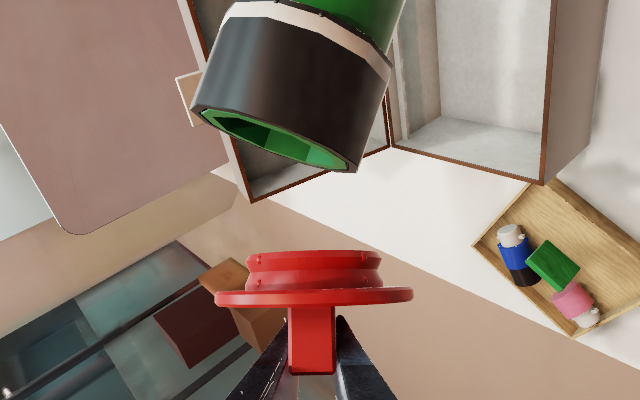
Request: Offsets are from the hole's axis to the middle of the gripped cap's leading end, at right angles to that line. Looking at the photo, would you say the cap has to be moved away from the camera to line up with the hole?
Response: Yes
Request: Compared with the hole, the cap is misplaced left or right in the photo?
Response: Right
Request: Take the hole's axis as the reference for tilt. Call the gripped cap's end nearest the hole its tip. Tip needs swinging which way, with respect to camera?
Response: Toward the camera.
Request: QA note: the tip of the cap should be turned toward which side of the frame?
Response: Right
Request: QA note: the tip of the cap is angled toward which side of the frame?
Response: Left
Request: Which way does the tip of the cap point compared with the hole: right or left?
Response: Left
